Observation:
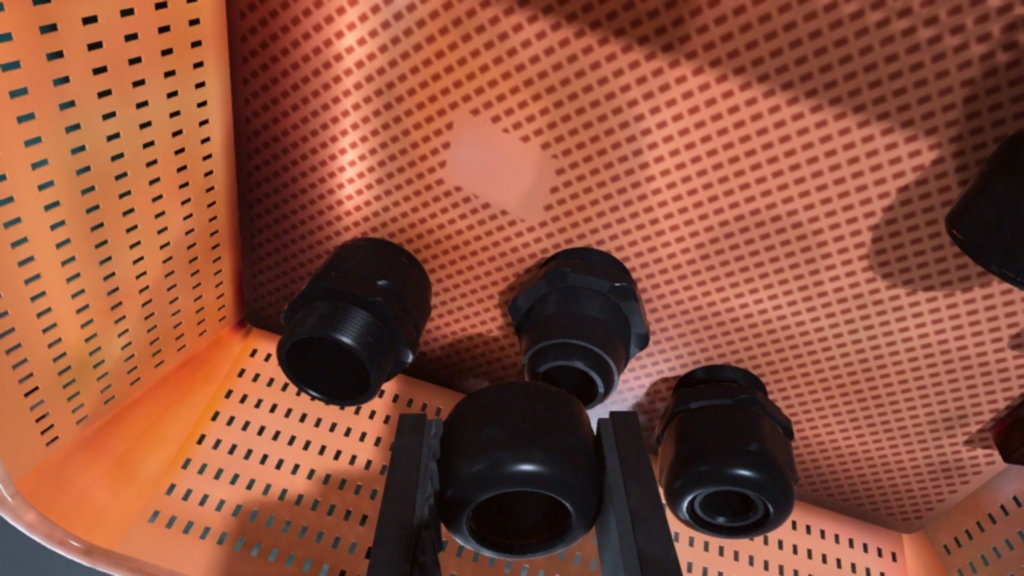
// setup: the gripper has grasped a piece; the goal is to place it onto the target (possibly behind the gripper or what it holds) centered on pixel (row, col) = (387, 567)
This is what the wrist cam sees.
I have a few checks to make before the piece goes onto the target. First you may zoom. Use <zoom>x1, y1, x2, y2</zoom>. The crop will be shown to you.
<zoom>360, 286, 650, 576</zoom>
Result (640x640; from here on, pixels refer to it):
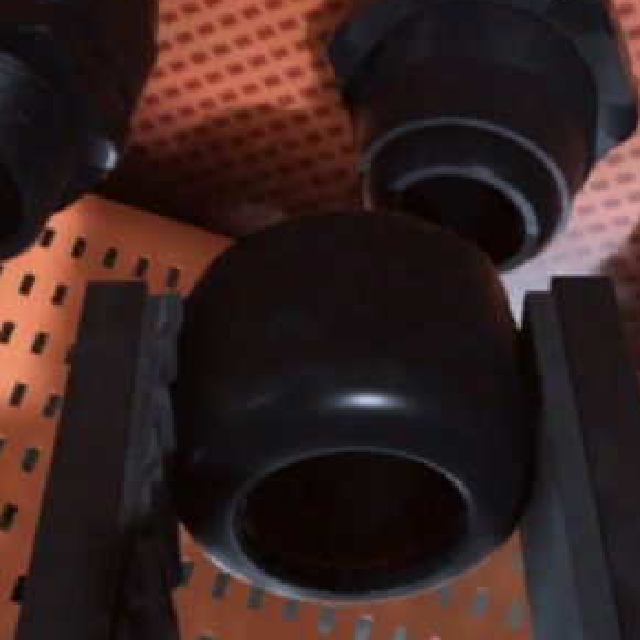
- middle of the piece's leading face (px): (347, 323)
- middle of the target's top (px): (457, 224)
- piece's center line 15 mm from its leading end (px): (351, 429)
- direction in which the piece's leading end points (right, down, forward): [-0.02, -0.58, 0.81]
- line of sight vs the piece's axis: 49 degrees
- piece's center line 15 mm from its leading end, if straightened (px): (321, 431)
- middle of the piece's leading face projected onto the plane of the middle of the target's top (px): (370, 224)
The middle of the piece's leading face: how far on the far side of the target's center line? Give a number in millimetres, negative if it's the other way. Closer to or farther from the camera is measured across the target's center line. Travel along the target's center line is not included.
3
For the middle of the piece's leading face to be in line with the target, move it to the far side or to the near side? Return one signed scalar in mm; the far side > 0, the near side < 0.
-3
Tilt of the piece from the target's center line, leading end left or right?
left
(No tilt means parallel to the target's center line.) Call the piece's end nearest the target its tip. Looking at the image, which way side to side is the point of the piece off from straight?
Left
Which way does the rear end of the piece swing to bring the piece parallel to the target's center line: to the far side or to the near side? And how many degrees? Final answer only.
4 degrees to the far side
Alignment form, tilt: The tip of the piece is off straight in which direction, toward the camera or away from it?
The tip is off straight by 4° away from the camera.
